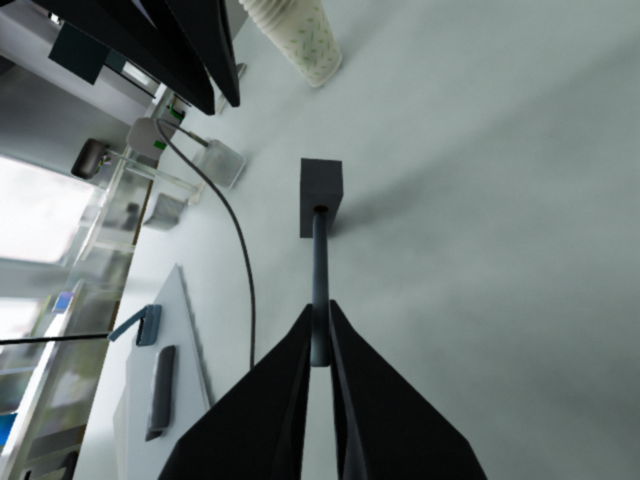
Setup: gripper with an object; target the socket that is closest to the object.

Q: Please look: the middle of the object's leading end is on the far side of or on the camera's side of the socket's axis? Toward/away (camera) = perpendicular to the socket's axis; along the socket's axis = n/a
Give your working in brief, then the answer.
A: Leading end at (320, 216), socket at (320, 209)
Gap along the axis ≈ 1.7 mm
Pushed straight in, it lands at (320, 214)
Its miss has a component of 5.6 px away from the camera
Scale that way ≈ 0.67 px/mm
Offset = 5.6 / 0.67 = 8.4 mm
So: far side

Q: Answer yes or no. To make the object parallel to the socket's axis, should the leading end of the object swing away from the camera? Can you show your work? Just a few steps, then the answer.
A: If it were straight, the object would be seen about 63° from end-on
It's seen about 49° from end-on
Its tail end leans 63 - 49 = 14° towards the camera, so its leading end points away from the camera
So: no

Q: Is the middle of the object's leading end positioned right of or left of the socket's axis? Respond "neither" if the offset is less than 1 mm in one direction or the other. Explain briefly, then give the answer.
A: Leading end at (320, 216), socket at (320, 209)
Gap along the axis ≈ 1.7 mm
Pushed straight in, it lands at (320, 214)
Its miss has a component of 0.6 px left
Scale that way ≈ 1.38 px/mm
Offset = 0.6 / 1.38 = 0.4 mm
So: neither
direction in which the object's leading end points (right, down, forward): [0.00, -0.83, 0.56]
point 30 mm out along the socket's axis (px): (321, 250)
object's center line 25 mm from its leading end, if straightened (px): (320, 249)
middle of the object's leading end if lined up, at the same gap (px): (320, 211)
